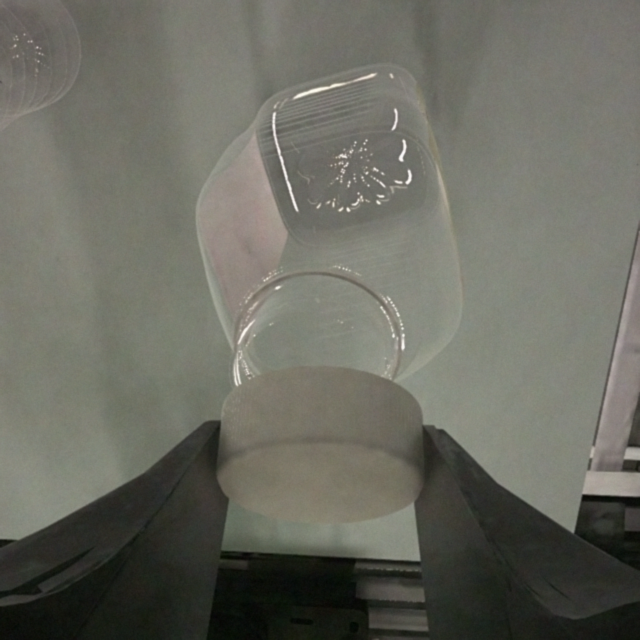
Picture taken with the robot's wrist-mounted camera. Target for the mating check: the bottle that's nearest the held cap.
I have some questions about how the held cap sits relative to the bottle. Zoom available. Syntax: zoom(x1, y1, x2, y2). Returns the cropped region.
zoom(110, 230, 470, 590)
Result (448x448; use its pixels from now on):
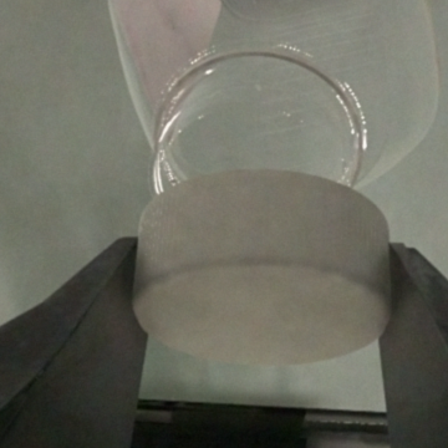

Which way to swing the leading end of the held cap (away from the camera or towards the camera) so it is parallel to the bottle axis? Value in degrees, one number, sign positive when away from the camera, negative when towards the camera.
26

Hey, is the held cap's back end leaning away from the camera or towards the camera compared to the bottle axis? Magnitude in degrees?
away, 26 deg

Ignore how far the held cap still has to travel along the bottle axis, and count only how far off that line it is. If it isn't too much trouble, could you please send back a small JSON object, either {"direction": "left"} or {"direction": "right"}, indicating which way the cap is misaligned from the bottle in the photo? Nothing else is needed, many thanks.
{"direction": "right"}

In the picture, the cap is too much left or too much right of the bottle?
Too much right
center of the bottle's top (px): [250, 189]
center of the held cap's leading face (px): [264, 234]
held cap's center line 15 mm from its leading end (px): [261, 317]
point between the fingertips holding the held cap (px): [262, 239]
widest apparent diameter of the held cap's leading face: 249 px
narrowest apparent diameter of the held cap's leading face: 120 px
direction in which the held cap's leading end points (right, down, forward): [0.03, -0.81, 0.59]
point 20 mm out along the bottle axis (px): [239, 254]
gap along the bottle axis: 14 mm
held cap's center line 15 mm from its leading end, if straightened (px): [256, 290]
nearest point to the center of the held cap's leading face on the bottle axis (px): [243, 232]
